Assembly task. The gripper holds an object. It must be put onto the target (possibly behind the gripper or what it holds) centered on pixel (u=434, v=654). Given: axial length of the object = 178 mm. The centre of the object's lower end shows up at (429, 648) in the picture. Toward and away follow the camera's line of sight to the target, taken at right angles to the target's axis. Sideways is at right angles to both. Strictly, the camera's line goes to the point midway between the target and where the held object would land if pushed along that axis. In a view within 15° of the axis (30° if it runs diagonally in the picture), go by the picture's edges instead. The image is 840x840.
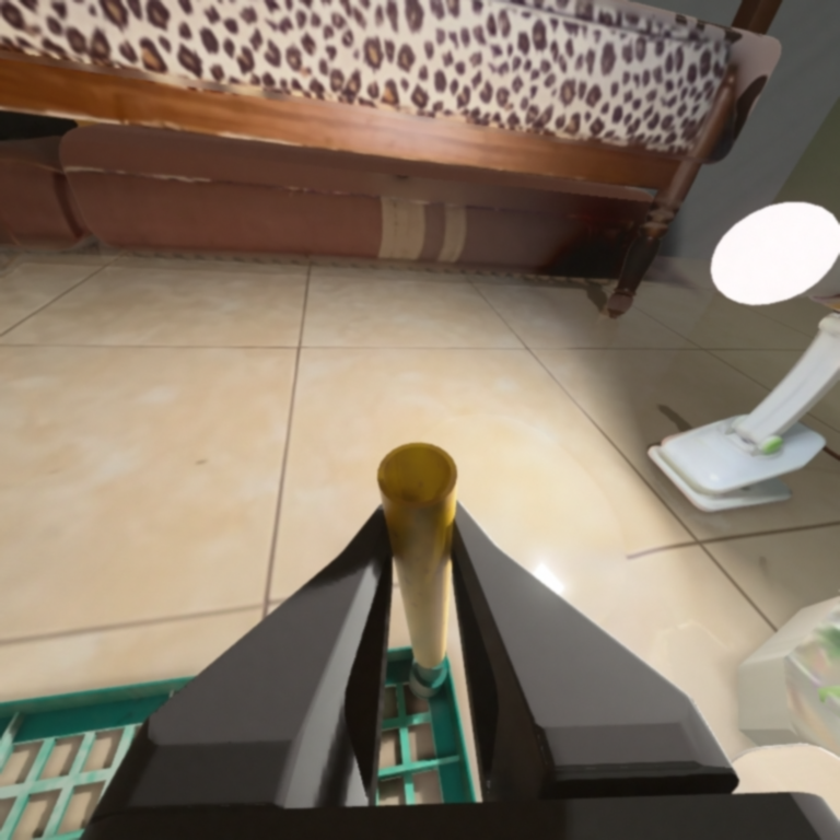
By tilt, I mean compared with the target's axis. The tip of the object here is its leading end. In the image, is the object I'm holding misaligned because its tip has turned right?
Yes

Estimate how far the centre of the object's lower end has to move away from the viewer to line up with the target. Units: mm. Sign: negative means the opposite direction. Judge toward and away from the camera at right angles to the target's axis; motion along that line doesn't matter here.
1.9

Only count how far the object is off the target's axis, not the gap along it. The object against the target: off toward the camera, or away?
toward the camera

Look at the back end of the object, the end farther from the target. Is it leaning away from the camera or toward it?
Toward it

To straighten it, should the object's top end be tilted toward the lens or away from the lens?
Away from the lens, 9 degrees.

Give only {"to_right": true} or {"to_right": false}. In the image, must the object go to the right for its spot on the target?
{"to_right": true}

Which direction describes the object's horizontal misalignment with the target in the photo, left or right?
Left

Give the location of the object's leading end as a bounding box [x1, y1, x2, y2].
[412, 630, 445, 668]

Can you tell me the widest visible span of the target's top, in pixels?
29 px

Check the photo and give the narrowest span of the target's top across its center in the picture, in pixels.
25 px

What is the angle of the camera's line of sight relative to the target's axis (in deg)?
19°

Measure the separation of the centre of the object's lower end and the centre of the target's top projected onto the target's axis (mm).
9.4 mm

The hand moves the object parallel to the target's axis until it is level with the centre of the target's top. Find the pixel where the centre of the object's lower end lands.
(427, 654)

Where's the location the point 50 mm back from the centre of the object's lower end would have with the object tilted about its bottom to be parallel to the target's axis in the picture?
(441, 612)

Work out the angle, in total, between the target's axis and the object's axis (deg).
11°
